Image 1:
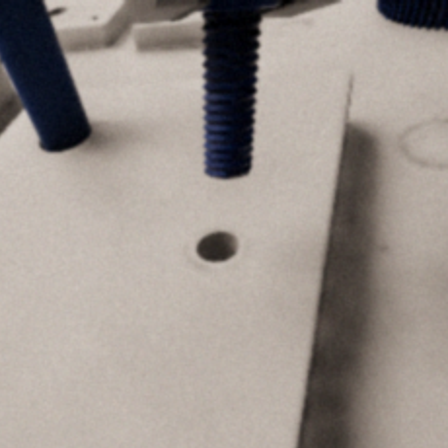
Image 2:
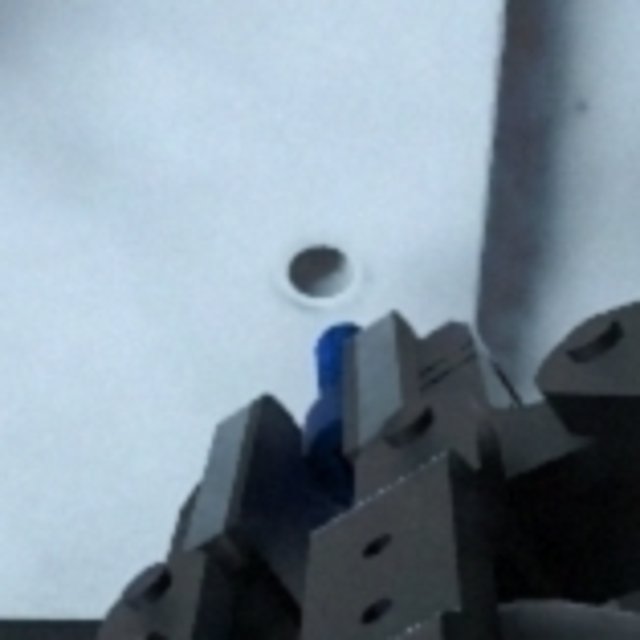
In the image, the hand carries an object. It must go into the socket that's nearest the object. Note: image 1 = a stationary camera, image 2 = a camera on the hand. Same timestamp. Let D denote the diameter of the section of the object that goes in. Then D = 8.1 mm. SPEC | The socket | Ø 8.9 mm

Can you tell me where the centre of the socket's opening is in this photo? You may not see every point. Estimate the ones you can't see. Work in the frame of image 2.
(321, 273)
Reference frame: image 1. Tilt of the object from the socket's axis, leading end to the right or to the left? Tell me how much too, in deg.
7 degrees left
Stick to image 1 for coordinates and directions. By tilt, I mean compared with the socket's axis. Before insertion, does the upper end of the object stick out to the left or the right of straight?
right
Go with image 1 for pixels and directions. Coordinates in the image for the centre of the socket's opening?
(218, 246)
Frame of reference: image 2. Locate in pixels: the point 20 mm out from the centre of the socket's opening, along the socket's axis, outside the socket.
(319, 370)
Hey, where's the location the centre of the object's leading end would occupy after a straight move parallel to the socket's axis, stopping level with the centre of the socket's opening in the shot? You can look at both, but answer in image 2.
(346, 272)
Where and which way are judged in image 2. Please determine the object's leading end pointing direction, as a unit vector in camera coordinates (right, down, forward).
[-0.02, -0.43, 0.90]
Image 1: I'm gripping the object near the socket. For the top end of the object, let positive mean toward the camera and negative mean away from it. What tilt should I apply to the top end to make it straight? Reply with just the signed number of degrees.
13
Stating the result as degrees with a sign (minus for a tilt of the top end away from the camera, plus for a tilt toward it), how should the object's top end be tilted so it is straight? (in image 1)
+13°
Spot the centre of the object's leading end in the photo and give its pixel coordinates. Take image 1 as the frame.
(227, 171)
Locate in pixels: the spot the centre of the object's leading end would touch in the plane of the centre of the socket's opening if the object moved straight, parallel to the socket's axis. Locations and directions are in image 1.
(233, 246)
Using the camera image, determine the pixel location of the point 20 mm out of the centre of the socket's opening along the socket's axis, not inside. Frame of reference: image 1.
(205, 150)
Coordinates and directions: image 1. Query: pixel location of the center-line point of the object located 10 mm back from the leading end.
(229, 100)
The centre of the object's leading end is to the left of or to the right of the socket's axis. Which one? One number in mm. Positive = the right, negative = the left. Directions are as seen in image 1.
3.3
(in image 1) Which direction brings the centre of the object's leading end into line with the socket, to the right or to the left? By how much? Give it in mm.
3.3 mm left
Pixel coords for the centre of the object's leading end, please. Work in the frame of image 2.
(346, 351)
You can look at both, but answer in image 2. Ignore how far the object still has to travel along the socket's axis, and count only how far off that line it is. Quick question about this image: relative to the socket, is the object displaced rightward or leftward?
It's displaced rightward.
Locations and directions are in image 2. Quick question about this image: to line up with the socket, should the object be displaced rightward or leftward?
It should be displaced leftward.
